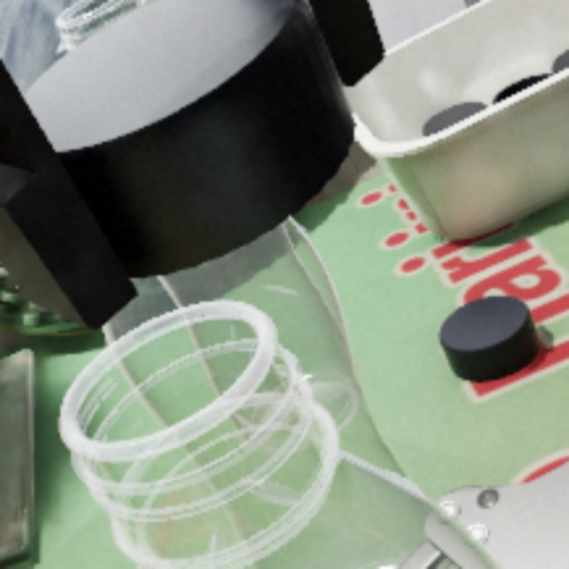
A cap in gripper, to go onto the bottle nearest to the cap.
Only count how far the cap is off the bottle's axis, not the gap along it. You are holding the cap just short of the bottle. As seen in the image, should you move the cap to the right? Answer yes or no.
No
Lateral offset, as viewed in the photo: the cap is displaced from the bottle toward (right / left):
Right
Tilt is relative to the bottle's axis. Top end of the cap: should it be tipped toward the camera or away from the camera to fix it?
away
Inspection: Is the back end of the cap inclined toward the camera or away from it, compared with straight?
The back end is inclined 5° toward the camera.
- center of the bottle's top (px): (161, 370)
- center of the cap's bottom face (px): (207, 177)
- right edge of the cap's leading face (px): (344, 101)
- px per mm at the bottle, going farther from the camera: 3.4
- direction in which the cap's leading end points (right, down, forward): [0.42, 0.73, 0.54]
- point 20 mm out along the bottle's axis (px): (94, 253)
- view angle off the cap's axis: 64°
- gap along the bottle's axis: 22 mm
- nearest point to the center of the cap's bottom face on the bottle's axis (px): (86, 240)
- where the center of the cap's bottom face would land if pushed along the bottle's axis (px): (275, 312)
